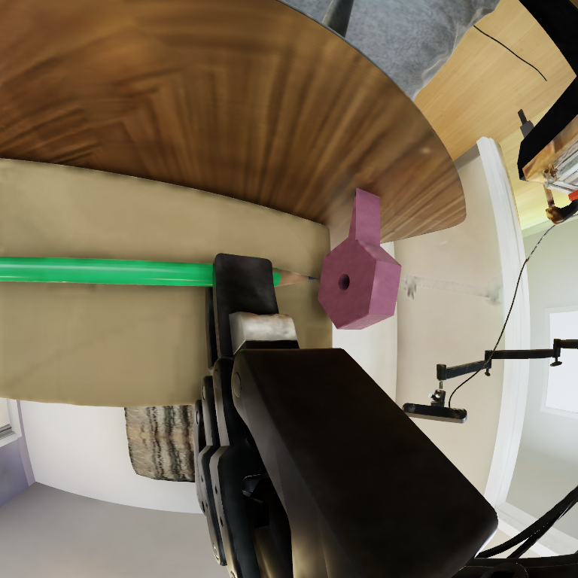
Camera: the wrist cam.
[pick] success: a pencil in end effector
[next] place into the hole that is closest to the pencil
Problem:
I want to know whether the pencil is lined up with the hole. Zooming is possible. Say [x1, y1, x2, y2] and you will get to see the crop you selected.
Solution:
[250, 230, 380, 360]
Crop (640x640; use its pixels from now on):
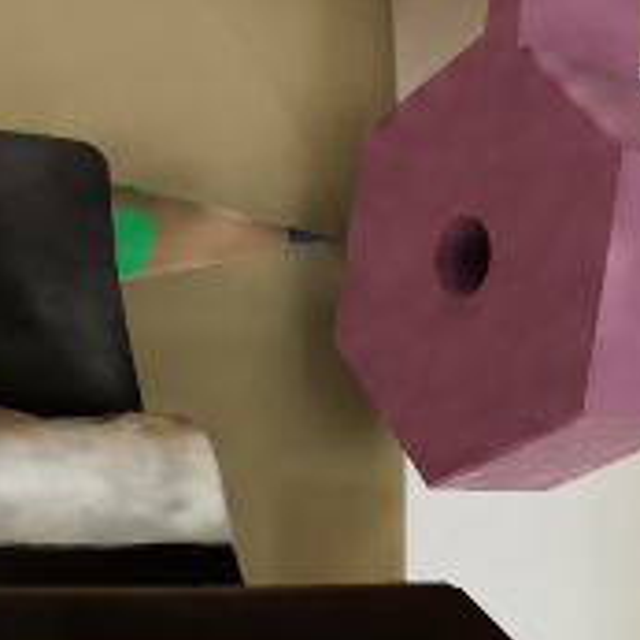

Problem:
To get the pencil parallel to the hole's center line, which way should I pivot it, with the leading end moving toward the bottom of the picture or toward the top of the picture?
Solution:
Down

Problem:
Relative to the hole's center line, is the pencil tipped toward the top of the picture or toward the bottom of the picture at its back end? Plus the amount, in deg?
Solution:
4 deg down

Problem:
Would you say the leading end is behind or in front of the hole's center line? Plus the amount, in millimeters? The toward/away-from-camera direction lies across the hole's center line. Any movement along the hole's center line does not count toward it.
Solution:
0 mm

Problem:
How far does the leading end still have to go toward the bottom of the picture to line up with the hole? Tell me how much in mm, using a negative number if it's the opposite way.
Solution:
0

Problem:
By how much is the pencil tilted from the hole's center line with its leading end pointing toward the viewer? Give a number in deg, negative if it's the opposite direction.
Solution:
-2

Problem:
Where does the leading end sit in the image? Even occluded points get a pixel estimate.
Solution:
(334, 242)

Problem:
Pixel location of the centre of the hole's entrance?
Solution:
(462, 256)

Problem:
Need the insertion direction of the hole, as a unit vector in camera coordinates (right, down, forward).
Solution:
[0.87, 0.09, 0.48]

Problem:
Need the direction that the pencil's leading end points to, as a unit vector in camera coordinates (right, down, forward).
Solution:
[0.86, 0.02, 0.51]

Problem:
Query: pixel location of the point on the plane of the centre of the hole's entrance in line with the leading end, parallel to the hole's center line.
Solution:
(464, 259)

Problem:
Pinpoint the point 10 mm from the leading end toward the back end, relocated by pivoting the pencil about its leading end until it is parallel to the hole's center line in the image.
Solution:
(241, 229)
